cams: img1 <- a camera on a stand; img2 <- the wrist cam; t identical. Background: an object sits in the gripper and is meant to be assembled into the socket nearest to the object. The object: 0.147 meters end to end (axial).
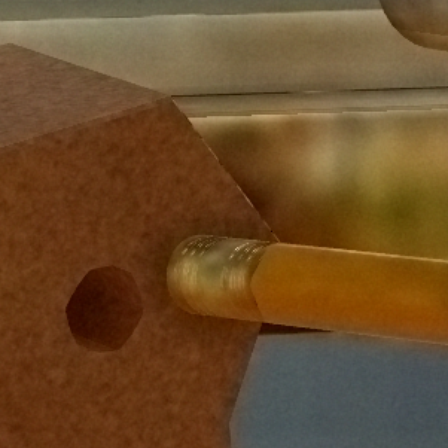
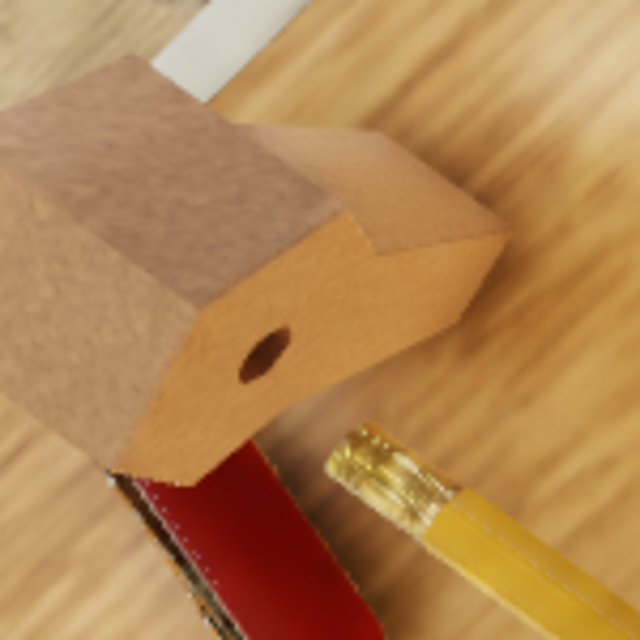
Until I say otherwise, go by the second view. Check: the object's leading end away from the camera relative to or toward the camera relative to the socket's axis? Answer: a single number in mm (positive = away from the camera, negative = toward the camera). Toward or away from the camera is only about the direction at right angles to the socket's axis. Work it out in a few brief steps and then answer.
The second view: leading end at [350, 446], socket at [265, 355]
The first view: leading end at [199, 272], socket at [104, 309]
Let g be the gap along the axis, d the offset away from the second view's camera, and s the offset downward in the second view
s ≈ 2.6 mm
In the second view it looks 12.9 mm out along the axis: 0.94 g + 0.35 d = 12.9
In the first view it looks -6.2 mm across the axis (down is positive): 1.0 d + 0.04 s = -6.2
Solving: g = 16.1 mm, d = -6.3 mm
=> -6.3

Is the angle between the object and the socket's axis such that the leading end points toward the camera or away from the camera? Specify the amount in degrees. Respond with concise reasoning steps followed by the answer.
If it were straight, the object would be seen about 76° from end-on
It's seen about 68° from end-on
Its tail end leans 76 - 68 = 8° toward the camera, so its leading end points away from the camera
=> Away, 8 degrees
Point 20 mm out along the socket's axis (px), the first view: [221, 354]
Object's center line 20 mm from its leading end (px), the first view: [329, 287]
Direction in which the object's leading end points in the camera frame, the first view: [-0.61, -0.06, 0.79]
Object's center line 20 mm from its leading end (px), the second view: [495, 552]
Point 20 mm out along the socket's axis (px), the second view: [403, 455]
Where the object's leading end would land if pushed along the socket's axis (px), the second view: [232, 360]
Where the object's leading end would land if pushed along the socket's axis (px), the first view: [105, 238]

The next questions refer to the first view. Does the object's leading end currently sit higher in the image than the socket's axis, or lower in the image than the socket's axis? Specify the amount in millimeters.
Higher, 6.3 mm
